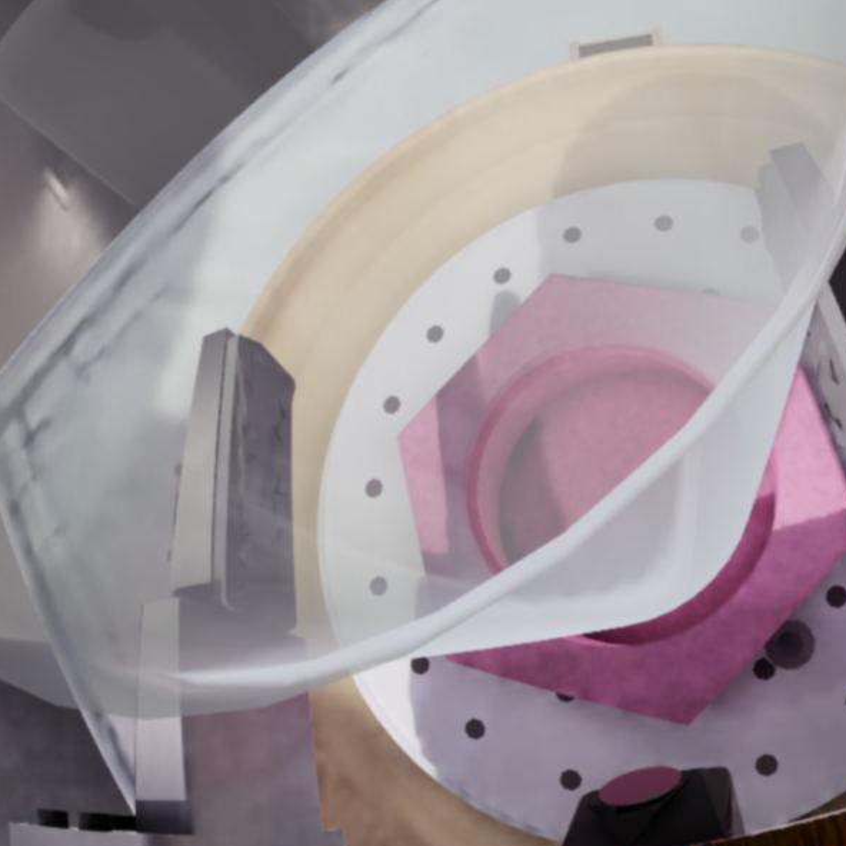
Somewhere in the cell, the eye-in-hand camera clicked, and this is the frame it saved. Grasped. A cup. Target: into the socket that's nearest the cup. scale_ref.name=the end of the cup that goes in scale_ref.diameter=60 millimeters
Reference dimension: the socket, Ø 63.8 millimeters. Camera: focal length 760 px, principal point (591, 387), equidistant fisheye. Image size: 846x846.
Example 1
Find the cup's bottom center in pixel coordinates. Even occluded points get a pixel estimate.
(606, 480)

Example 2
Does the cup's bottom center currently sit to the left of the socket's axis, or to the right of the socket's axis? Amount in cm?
0.05 cm left

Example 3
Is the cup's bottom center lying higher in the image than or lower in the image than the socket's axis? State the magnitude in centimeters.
0.08 cm lower

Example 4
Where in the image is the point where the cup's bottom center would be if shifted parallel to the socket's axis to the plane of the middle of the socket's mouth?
(611, 485)

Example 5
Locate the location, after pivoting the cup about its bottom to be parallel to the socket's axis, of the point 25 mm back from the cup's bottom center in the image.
(577, 447)

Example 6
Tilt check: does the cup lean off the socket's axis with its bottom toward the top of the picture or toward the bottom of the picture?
down

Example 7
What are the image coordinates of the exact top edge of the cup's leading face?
(607, 348)

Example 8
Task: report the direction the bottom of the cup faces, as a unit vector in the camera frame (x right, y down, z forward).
[0.23, 0.36, 0.90]

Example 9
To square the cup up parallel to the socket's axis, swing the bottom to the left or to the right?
left

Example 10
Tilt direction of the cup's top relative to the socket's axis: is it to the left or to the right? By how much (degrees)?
2° left

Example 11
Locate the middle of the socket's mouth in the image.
(613, 481)
